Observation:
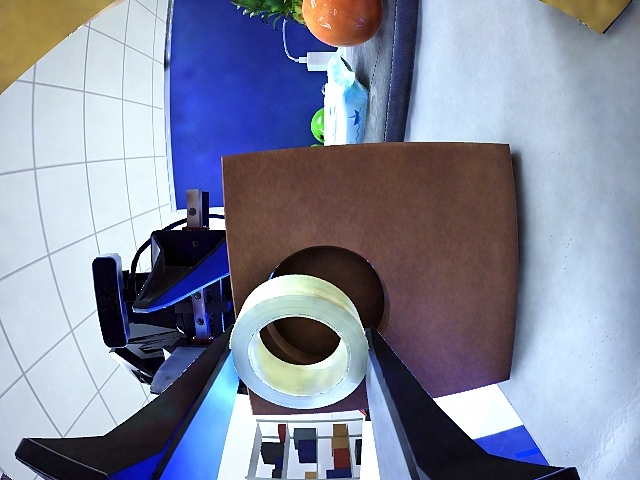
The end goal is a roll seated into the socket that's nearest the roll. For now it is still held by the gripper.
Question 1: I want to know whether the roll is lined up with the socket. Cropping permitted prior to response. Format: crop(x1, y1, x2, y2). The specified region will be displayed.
crop(140, 90, 460, 410)
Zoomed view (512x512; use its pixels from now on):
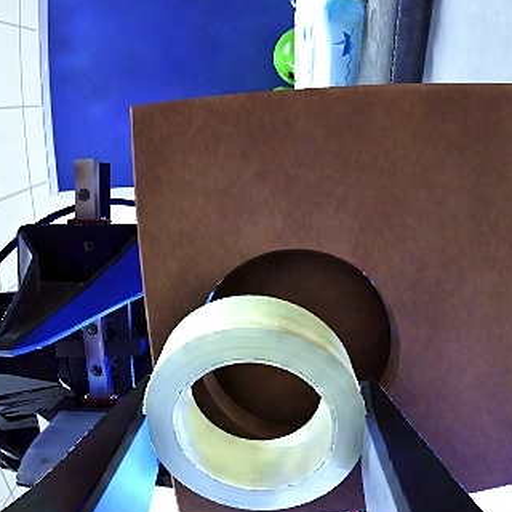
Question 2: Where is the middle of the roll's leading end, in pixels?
(256, 386)
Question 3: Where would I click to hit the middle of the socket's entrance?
(298, 352)
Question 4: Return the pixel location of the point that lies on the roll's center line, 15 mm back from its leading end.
(253, 423)
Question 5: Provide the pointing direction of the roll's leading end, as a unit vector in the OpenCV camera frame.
[-0.02, -0.23, 0.97]
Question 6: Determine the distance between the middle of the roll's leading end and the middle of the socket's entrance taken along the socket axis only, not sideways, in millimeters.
4.4 mm
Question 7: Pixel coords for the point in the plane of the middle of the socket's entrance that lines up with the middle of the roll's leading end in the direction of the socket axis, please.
(257, 380)
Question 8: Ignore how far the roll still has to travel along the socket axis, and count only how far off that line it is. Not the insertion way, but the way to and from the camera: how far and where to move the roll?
7.6 mm closer to the camera
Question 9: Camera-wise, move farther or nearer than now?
Nearer
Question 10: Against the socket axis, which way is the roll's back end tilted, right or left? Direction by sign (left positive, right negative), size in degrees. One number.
-1
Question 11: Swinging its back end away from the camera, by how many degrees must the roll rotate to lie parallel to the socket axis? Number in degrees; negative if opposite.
-10
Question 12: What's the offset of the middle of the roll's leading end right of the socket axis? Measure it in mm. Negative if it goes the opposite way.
-9.5
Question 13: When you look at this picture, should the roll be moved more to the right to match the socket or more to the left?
right
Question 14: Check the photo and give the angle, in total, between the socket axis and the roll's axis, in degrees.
10°
